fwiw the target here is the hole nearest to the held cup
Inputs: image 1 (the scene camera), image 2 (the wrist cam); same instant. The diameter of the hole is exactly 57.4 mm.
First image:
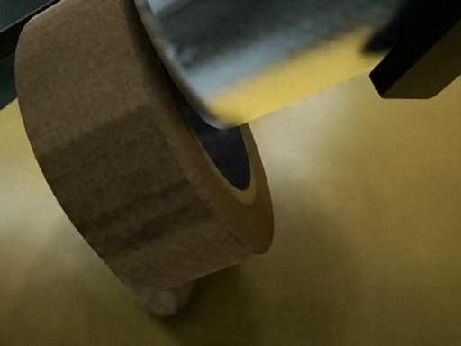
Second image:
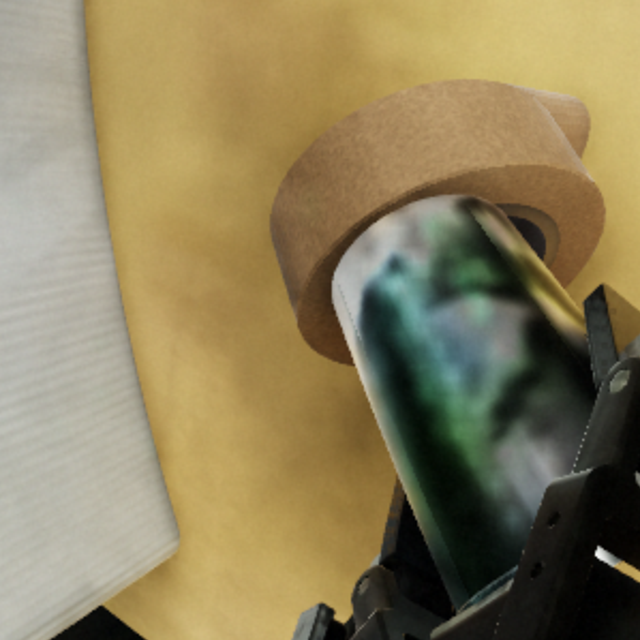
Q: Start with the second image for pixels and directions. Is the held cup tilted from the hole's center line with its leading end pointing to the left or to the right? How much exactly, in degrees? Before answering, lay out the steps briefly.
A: Leading end at (417, 255)
50 mm back along its center line: (503, 410)
If it were straight, that would be at (489, 417)
The difference has a component of 14.9 px to the right
At about 4.21 px/mm, that's 14.9 / 4.21 = 3.5 mm
Its back end leans asin(3.5 / 50) = 4° that way, so its leading end points to the left
So: left, 4°
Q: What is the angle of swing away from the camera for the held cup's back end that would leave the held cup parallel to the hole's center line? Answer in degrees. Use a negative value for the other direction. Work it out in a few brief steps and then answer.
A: If it were straight, the held cup would be seen about 57° from end-on
It's seen about 57° from end-on
Its back end leans 57 - 57 = 0°
So: 0
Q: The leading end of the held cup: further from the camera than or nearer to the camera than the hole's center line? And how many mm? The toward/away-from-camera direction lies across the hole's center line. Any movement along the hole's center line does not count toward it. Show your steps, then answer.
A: The second image: leading end at (417, 255), hole at (458, 280)
The first image: leading end at (176, 53), hole at (212, 108)
Let g be the gap along the axis, d the offset away from the second image's camera, and s the offset to the right in the second image
s ≈ -7.9 mm
In the second image it looks -10.6 mm out along the axis: 0.87 g + 0.49 d + 0.01 s = -10.6
In the first image it looks -18.1 mm across the axis (down is positive): 0.89 d - 0.46 s = -18.1
Solving: g = 1.7 mm, d = -24.4 mm
So: nearer, 24.4 mm
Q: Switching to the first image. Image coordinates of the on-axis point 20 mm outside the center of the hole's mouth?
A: (268, 82)
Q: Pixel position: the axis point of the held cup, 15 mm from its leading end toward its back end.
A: (223, 26)
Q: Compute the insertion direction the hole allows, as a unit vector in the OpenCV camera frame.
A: [-0.89, 0.38, 0.26]
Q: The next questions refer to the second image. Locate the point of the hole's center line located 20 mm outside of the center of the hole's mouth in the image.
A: (484, 335)
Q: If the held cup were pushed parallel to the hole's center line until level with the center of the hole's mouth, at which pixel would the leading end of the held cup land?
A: (414, 250)
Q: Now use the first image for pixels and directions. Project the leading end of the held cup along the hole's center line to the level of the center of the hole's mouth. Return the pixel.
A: (170, 56)
